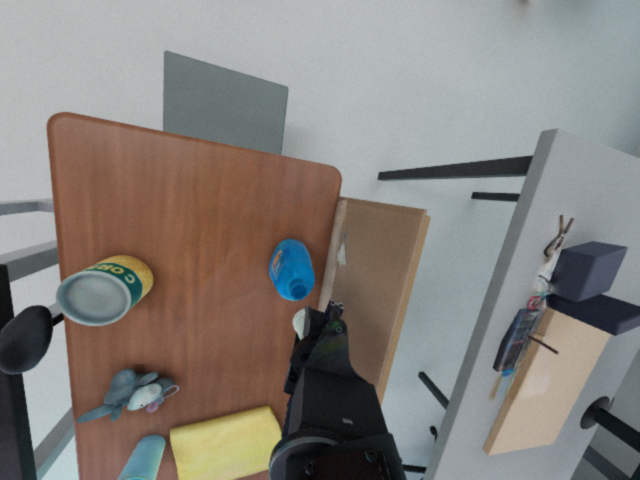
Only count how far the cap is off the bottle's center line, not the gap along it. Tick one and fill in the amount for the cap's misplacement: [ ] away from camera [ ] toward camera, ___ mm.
Away from camera, 13.4 mm
